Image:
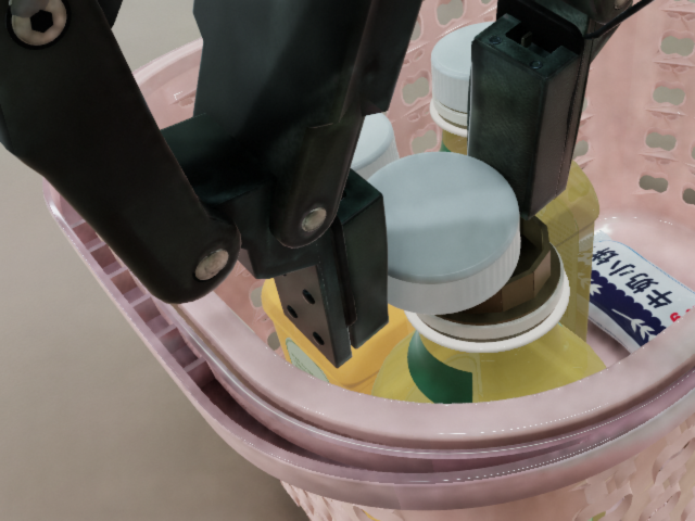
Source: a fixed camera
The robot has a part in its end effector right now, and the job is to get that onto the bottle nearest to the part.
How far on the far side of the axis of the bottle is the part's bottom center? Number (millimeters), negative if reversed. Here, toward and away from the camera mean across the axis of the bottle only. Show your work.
Bottom at (435, 245), bottle at (479, 241)
Gap along the axis ≈ 4.2 mm
Pushed straight on, it lands at (437, 258)
Its miss has a component of 12.7 px closer to the camera
Scale that way ≈ 2.74 px/mm
Offset = 12.7 / 2.74 = 4.6 mm
=> -4.6
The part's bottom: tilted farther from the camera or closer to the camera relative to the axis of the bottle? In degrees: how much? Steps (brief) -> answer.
Bottom at (435, 245)
10 mm back along its center line: (433, 218)
If it were straight, that would be at (431, 212)
The difference has a component of 5.7 px closer to the camera
At about 2.76 px/mm, that's 5.7 / 2.76 = 2.1 mm
Its tail end leans asin(2.1 / 10) = 12° that way, so its bottom points farther from the camera
=> Farther, 12°
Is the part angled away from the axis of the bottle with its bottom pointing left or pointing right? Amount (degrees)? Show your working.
Bottom at (435, 245)
10 mm back along its center line: (433, 218)
If it were straight, that would be at (431, 212)
The difference has a component of 1.2 px right
At about 4.45 px/mm, that's 1.2 / 4.45 = 0.3 mm
Its tail end leans asin(0.3 / 10) = 2° that way, so its bottom points left
=> Left, 2°
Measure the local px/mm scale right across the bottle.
4.2
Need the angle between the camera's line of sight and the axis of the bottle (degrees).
49°
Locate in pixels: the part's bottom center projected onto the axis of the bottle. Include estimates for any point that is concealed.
(478, 228)
